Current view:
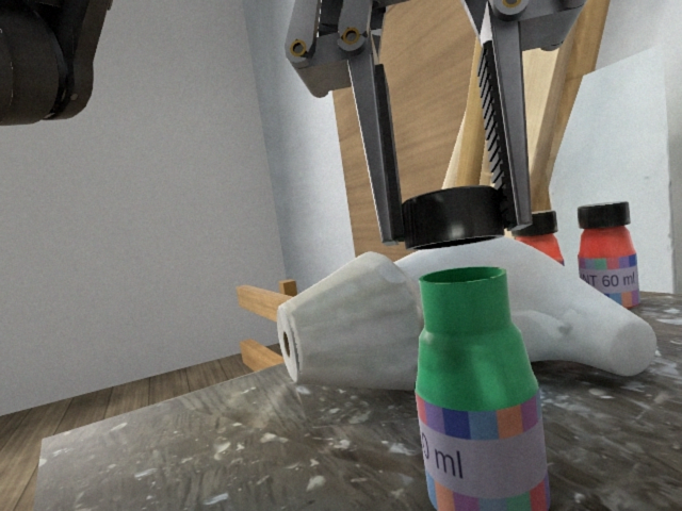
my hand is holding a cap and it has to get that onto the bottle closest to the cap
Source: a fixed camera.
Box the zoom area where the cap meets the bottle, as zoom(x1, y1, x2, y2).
zoom(350, 150, 530, 330)
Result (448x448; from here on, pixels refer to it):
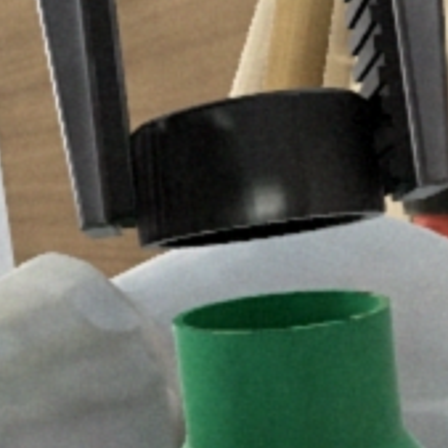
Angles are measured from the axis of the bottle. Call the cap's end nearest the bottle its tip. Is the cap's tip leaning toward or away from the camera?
It's leaning toward the camera.
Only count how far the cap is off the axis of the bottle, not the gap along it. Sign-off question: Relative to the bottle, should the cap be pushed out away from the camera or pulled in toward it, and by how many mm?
In toward the camera, 16.5 mm
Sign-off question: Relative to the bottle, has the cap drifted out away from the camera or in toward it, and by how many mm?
Out away from the camera, 16.5 mm
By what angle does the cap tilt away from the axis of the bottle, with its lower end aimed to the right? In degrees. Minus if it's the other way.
2
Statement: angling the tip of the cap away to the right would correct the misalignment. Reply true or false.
false
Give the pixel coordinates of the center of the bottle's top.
(278,309)
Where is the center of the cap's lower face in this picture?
(259,232)
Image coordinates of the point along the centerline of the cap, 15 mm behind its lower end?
(245,133)
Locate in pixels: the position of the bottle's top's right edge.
(391,299)
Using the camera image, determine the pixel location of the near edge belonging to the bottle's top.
(281,330)
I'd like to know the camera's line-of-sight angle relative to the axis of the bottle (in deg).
80 deg
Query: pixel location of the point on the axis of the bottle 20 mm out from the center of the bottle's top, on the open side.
(261,160)
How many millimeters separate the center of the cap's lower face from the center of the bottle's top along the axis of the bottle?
8.9 mm
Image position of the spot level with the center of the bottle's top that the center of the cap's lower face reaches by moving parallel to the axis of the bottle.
(266,290)
